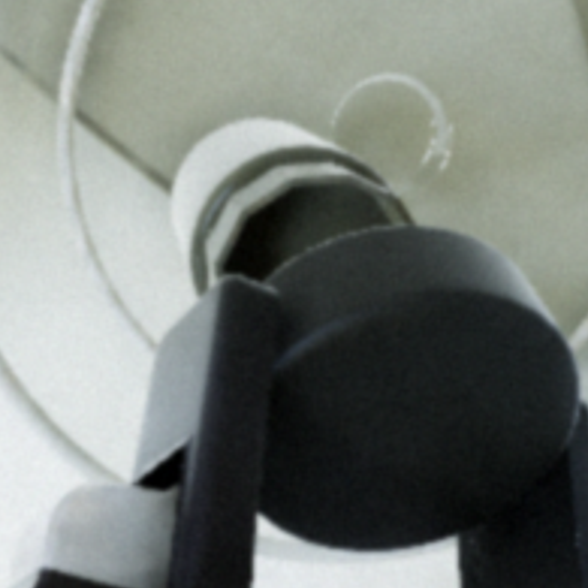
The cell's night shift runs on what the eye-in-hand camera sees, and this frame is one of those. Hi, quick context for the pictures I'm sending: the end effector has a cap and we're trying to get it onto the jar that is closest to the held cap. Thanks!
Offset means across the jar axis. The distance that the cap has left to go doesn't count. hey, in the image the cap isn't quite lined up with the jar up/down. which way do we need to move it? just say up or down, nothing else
up
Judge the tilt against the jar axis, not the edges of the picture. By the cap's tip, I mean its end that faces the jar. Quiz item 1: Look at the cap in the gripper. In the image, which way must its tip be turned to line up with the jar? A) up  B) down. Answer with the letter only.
B
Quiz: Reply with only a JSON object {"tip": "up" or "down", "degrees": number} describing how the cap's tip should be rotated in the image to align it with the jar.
{"tip": "down", "degrees": 18}
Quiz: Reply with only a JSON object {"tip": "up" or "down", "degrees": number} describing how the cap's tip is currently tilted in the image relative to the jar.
{"tip": "up", "degrees": 18}
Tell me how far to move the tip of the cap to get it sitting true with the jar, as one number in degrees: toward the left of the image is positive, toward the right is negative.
3°
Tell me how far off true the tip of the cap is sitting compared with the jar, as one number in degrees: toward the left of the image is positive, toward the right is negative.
-3°
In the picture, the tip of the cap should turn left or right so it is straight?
left
